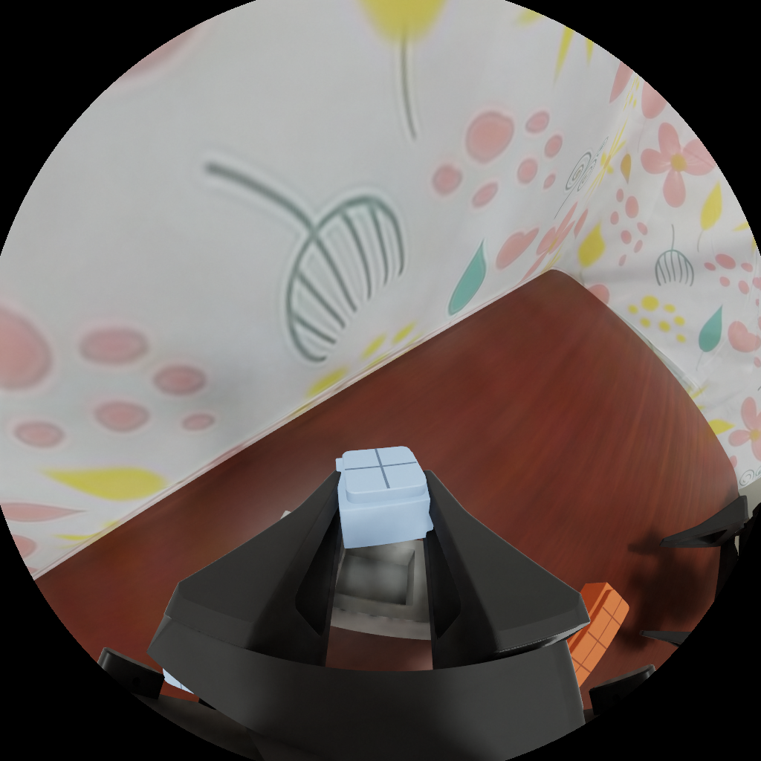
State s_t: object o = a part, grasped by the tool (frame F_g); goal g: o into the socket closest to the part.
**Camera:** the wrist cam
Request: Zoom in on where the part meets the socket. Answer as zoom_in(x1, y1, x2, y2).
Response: zoom_in(250, 400, 510, 660)
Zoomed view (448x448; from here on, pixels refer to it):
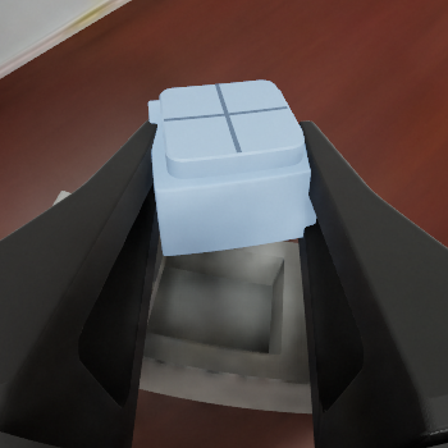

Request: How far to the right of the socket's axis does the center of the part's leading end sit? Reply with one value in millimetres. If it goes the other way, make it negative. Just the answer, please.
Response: -4.3

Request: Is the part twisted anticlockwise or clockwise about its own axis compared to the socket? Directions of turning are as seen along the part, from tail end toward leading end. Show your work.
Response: Across its leading end, its midline runs from (157, 205) to (293, 188)
Matched to the socket, that would run from (159, 191) to (296, 201)
So it's rolled about 17° anticlockwise
Answer: anticlockwise

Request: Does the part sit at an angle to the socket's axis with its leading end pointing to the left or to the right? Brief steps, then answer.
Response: Leading end at (227, 198)
20 mm back along its center line: (226, 130)
If it were straight, that would be at (243, 131)
The difference has a component of 16.2 px to the left
At about 4.8 px/mm, that's 16.2 / 4.8 = 3.4 mm
Its tail end leans asin(3.4 / 20) = 10° that way, so its leading end points to the right
Answer: right

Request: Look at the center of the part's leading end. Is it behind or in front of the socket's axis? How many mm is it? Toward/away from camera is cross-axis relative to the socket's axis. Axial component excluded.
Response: 7.9 mm behind

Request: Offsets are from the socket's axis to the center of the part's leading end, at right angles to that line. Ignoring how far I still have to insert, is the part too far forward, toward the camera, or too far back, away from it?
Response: It's too far back.

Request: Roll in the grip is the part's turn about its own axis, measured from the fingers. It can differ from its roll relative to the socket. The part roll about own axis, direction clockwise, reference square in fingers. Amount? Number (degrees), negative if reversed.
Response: -12
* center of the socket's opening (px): (219, 293)
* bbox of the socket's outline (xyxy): [141, 236, 284, 355]
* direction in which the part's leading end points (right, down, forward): [0.01, 0.96, 0.28]
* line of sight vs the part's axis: 46°
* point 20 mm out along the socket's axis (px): (233, 247)
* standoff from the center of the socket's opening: 27.6 mm
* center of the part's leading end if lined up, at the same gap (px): (239, 225)
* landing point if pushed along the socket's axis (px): (209, 267)
